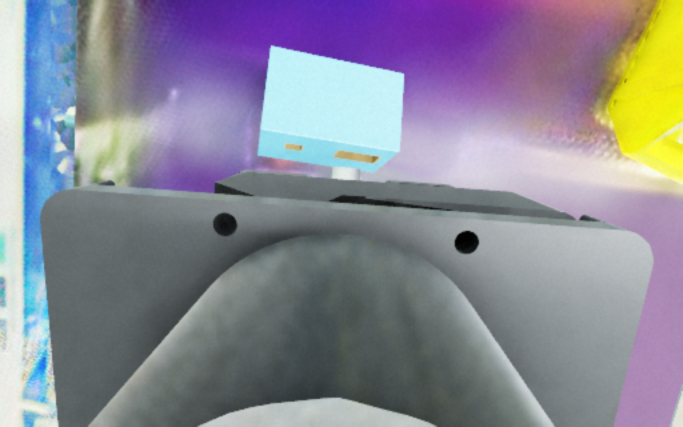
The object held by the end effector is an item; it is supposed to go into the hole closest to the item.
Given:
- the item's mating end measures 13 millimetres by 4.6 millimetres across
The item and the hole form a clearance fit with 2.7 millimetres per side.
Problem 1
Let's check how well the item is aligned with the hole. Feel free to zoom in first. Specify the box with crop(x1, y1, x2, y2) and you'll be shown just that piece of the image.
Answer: crop(270, 80, 410, 220)
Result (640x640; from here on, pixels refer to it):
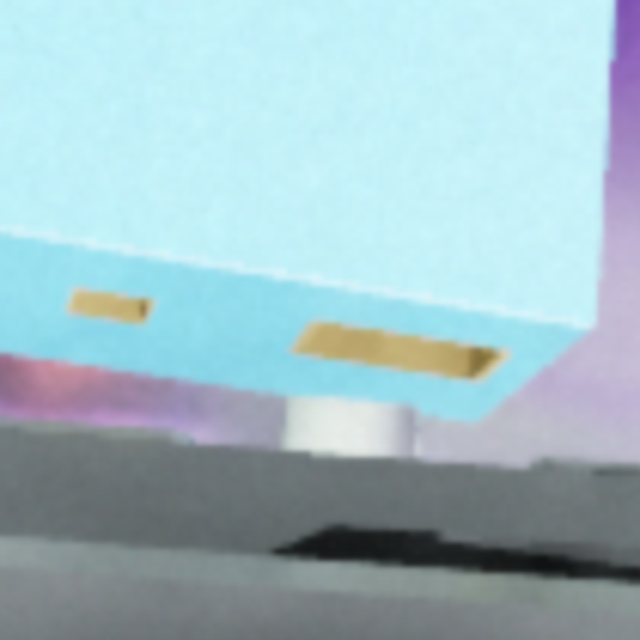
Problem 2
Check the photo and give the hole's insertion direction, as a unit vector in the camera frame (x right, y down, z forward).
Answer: [0.08, -0.98, 0.18]
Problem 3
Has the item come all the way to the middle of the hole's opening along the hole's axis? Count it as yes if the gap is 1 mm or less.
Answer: no
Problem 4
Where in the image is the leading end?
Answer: [352, 409]
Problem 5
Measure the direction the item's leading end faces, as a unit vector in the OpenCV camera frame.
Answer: [0.07, -0.96, 0.27]
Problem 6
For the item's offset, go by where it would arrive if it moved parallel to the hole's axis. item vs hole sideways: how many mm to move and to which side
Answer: 4 mm, right
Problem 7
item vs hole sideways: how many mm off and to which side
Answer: 4 mm, left
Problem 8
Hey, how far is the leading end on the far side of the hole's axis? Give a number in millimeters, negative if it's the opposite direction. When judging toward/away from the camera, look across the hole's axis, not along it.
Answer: -2
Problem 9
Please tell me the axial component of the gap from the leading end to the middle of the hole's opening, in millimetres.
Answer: 7 mm
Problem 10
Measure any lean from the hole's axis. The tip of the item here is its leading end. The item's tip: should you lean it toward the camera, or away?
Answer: toward
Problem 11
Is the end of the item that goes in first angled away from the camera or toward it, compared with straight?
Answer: away
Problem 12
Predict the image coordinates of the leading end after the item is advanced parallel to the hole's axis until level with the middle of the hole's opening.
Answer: [358, 341]
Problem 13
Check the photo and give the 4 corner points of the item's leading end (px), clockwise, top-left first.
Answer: [286, 394], [421, 405], [417, 423], [285, 412]
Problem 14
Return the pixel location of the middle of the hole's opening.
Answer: [400, 352]
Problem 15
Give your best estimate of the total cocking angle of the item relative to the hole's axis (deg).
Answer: 5 degrees
